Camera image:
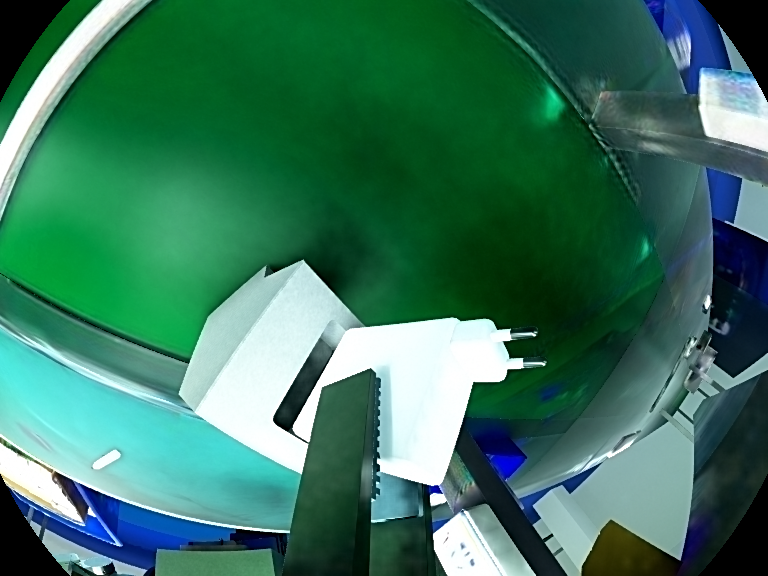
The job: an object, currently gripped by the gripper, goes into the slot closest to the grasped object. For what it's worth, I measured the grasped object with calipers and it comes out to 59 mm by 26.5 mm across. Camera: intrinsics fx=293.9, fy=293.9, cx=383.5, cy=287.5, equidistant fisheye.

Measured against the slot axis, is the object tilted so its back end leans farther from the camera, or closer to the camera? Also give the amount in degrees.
farther, 1.4°
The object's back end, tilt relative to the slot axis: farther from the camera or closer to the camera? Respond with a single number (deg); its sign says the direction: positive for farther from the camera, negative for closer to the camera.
1.4
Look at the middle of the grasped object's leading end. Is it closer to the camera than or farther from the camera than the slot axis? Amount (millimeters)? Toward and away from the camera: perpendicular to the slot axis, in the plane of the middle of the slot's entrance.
farther, 5.5 mm
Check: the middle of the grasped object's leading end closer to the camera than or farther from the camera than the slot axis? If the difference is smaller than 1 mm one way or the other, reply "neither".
farther
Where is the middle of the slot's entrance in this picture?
[322, 382]
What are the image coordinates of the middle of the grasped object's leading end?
[336, 389]
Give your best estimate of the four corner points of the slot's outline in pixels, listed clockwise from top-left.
[331, 317], [364, 349], [314, 447], [270, 421]
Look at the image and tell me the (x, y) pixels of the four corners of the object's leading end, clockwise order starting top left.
[346, 328], [373, 357], [327, 451], [289, 428]
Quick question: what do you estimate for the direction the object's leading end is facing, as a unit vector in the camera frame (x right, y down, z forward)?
[-0.75, 0.16, 0.64]
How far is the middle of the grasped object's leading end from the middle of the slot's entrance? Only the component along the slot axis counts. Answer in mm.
4.7 mm
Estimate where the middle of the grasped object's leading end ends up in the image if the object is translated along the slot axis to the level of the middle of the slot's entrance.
[330, 389]
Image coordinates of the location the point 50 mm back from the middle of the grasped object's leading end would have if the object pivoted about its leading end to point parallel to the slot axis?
[420, 399]
